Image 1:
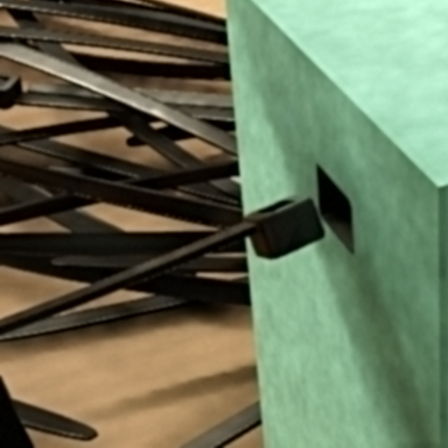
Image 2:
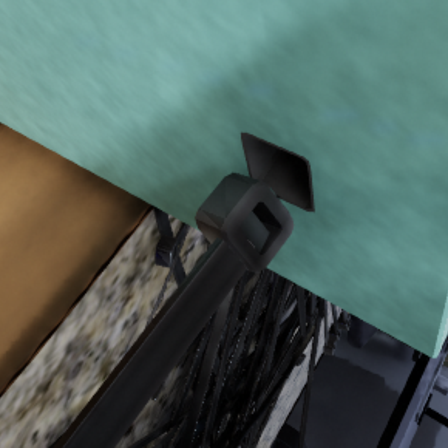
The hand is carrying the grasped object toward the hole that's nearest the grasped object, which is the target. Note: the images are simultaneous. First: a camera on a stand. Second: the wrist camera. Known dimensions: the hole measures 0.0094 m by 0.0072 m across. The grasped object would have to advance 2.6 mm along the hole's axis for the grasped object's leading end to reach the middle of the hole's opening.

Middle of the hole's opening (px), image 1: (334, 208)
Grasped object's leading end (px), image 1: (313, 213)
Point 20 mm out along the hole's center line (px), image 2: (164, 343)

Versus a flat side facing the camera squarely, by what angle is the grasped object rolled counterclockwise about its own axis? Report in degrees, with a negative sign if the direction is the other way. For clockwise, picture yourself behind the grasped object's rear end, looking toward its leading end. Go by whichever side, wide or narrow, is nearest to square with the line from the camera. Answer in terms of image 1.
-10
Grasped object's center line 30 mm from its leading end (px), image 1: (37, 319)

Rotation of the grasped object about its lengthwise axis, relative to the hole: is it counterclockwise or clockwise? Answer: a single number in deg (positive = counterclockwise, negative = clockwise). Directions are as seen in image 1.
+27

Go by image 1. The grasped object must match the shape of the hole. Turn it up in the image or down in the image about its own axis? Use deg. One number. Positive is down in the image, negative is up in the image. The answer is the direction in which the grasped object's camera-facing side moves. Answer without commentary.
+27

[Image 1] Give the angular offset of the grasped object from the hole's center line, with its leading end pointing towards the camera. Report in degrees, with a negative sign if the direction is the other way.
+1
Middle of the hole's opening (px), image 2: (278, 173)
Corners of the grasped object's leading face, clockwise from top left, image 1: (297, 192), (317, 195), (331, 236), (310, 232)
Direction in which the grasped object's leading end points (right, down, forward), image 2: [0.63, -0.67, 0.40]

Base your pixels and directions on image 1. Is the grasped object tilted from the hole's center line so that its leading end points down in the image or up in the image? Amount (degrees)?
Up, 4 deg
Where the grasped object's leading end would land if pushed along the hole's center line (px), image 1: (335, 207)
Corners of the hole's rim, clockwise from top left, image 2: (242, 132), (307, 160), (312, 211), (253, 184)
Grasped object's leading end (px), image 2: (266, 193)
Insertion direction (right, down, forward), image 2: [0.58, -0.68, 0.46]
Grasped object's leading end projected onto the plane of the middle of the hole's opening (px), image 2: (279, 174)
